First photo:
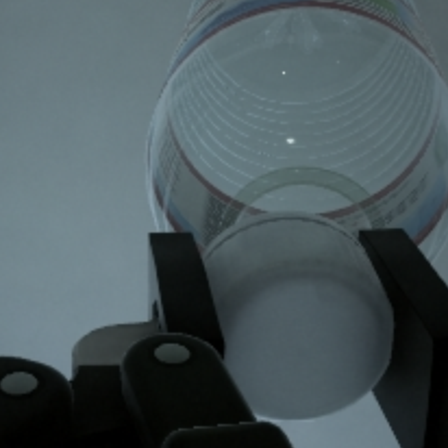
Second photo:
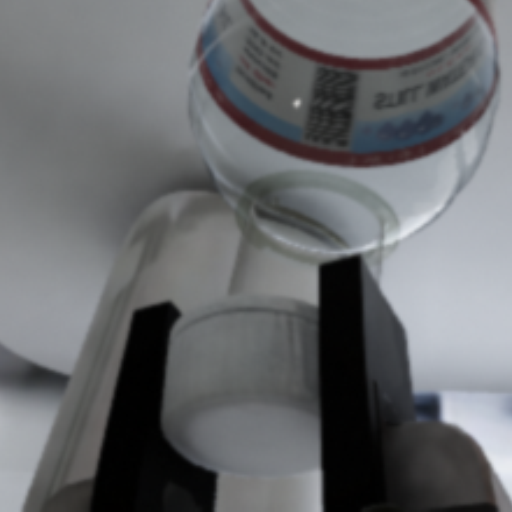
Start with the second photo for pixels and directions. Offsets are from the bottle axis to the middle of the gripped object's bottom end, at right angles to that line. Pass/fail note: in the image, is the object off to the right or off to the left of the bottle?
Off to the left

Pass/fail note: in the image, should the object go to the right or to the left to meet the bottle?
To the right

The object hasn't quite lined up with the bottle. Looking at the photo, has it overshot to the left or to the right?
It has overshot to the left.

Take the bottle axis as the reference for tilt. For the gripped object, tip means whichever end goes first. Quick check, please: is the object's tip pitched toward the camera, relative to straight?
No

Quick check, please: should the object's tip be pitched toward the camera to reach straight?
Yes

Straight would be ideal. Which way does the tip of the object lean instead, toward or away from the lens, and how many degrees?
Away from the lens, 6°

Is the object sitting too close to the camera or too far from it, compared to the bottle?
Too close

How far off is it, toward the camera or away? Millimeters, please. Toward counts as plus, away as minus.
+2.1 mm

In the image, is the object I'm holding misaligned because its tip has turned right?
No

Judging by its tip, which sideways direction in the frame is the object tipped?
Left

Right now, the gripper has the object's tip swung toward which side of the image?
Left
